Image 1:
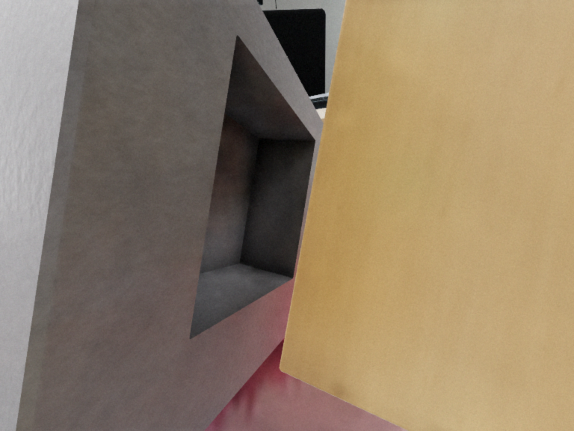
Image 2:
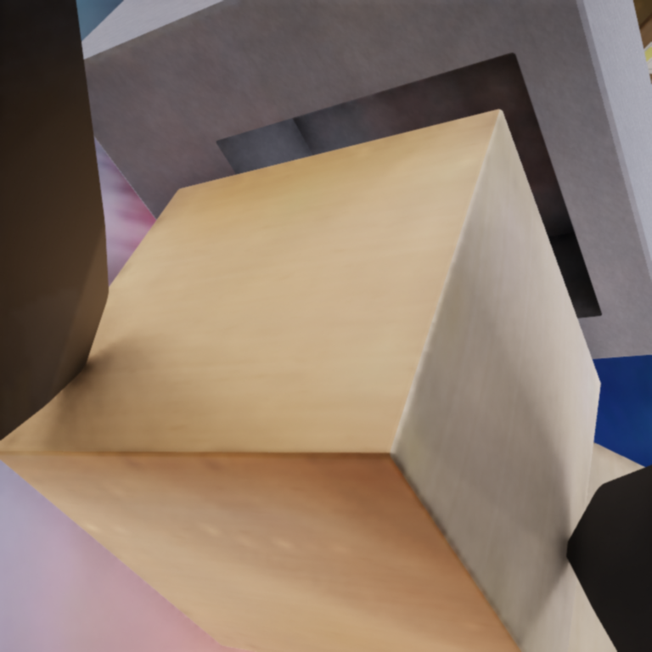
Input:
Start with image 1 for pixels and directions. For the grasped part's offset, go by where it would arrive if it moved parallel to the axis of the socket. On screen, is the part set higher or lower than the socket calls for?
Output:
higher
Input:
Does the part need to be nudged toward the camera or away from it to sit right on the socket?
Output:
Away from it
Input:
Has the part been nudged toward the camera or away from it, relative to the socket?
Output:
Toward it
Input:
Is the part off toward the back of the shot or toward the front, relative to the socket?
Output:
Toward the front
